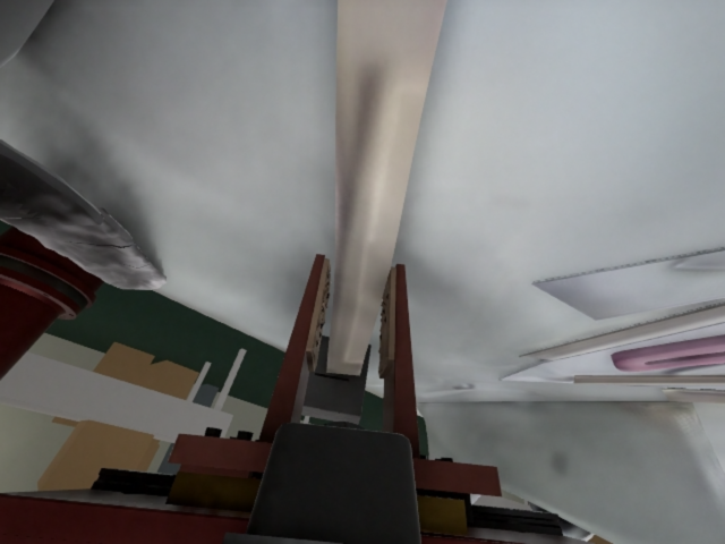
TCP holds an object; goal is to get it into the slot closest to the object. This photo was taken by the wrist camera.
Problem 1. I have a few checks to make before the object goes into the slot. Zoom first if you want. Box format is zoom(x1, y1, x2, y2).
zoom(290, 280, 410, 400)
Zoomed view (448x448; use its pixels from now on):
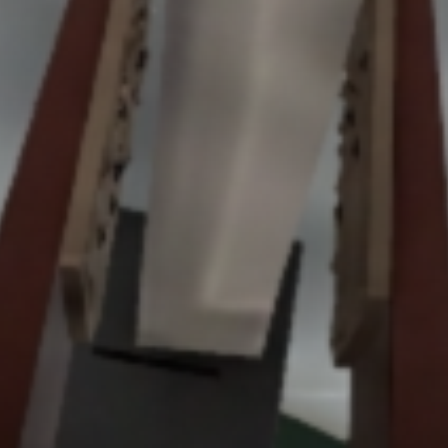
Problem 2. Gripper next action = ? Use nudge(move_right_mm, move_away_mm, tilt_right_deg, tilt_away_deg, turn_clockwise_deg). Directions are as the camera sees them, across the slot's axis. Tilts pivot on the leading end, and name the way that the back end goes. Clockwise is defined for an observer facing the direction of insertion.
nudge(-8.5, -2.7, -1, -2, 4)
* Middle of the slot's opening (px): (155, 362)
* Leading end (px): (199, 349)
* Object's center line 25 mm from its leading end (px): (205, 300)
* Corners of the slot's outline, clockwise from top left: (93, 346), (219, 369), (218, 378), (91, 355)
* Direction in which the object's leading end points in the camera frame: [-0.10, 0.62, 0.77]
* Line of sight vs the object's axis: 19°
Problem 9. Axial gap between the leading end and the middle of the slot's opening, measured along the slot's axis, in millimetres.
Unclear from this far: about 0 to 20 mm. A closer look would help.
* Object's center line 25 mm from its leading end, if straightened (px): (203, 305)
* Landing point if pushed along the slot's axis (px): (199, 349)
